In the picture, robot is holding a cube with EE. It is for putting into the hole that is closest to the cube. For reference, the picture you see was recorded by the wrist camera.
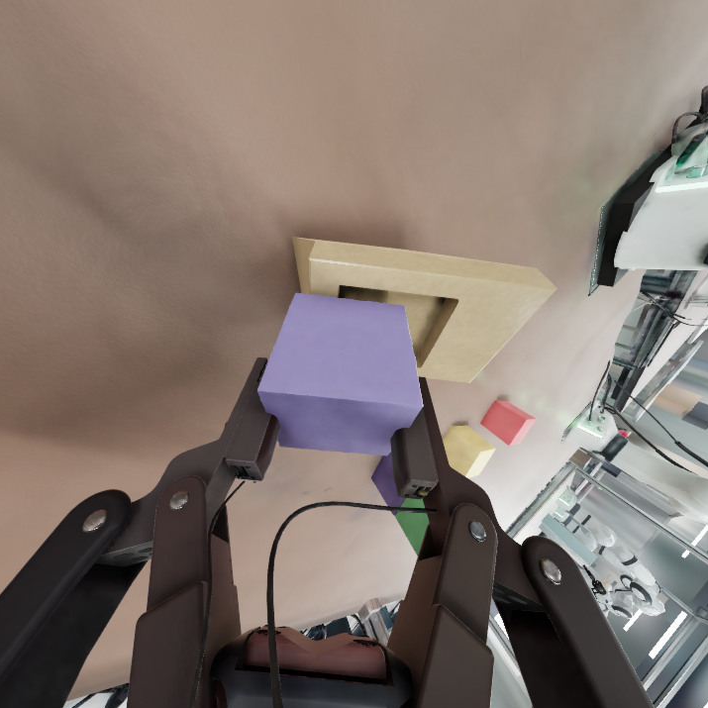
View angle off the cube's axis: 46 degrees
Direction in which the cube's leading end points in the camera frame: [0.07, -0.71, 0.70]
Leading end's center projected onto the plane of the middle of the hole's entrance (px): [346, 332]
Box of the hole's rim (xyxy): [332, 284, 460, 368]
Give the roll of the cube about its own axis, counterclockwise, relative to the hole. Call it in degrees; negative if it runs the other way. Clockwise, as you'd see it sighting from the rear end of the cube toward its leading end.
0
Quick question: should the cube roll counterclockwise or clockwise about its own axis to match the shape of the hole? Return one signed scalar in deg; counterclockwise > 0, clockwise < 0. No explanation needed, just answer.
0
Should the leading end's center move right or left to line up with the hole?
Right
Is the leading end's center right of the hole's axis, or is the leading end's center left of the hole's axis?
Left
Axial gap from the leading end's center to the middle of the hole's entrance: 0.2 cm
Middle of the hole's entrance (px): [386, 333]
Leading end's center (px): [345, 334]
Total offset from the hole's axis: 2.5 cm
